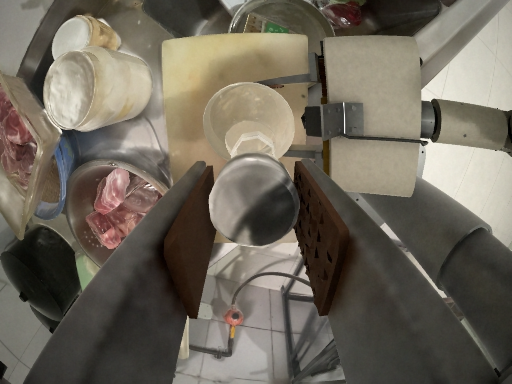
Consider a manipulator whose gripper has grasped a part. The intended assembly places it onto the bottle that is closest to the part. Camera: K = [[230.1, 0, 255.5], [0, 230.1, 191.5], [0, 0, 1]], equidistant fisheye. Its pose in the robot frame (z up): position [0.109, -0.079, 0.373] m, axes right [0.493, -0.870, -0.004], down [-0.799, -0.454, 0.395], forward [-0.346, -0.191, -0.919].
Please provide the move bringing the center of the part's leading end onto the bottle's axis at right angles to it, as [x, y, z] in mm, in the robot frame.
[2.7, 2.1, 0.0]
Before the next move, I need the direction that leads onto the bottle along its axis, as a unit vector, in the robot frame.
[0.00, 0.00, -1.00]
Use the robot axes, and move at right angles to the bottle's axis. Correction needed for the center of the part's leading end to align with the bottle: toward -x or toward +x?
+x
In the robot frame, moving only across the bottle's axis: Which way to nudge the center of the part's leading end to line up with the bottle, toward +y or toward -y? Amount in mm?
2 mm +y
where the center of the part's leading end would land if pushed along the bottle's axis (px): (254, 164)
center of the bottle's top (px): (253, 158)
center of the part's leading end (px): (253, 188)
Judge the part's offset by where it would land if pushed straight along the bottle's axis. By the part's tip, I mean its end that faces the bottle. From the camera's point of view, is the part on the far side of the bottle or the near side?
The far side
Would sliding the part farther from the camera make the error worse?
Yes
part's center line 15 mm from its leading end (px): (254, 205)
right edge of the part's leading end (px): (291, 189)
